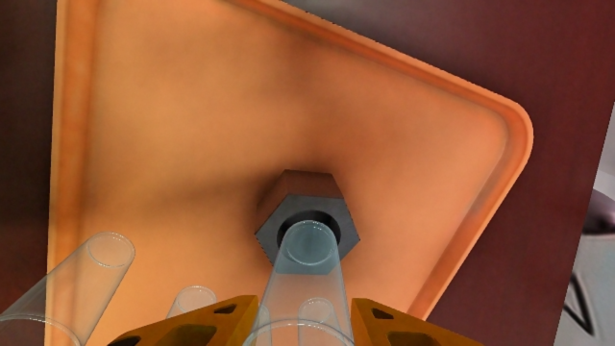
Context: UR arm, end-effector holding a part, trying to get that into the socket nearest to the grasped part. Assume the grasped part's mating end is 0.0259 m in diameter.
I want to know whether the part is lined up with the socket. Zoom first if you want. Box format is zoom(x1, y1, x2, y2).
zoom(180, 126, 400, 346)
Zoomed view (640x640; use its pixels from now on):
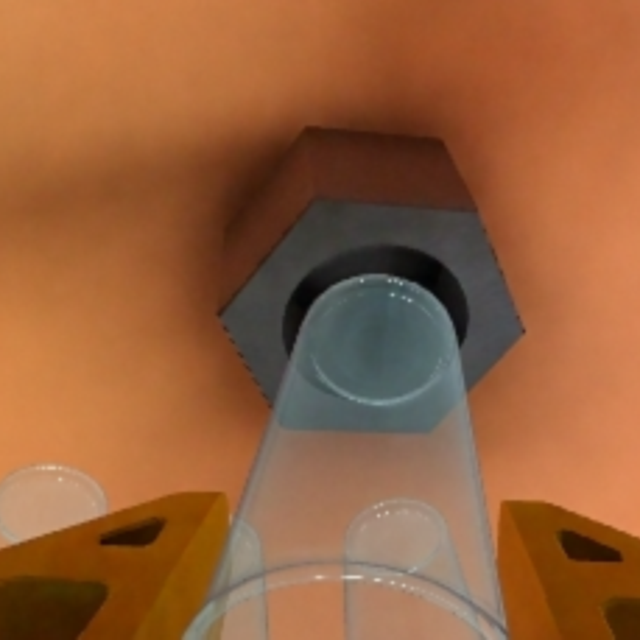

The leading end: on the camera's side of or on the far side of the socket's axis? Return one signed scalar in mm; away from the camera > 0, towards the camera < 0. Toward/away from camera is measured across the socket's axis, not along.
+0.1

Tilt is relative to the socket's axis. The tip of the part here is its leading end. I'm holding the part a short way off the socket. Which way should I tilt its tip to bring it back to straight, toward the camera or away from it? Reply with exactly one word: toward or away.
toward

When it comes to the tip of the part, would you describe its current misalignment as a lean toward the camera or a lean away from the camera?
Away

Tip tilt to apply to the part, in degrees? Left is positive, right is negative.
+10°
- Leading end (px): (378, 342)
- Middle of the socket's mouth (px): (376, 326)
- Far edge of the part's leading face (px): (390, 406)
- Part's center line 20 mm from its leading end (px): (370, 434)
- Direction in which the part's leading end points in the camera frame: [0.06, -0.35, 0.93]
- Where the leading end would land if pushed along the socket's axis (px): (375, 327)
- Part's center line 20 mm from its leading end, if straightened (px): (397, 437)
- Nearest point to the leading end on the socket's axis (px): (379, 341)
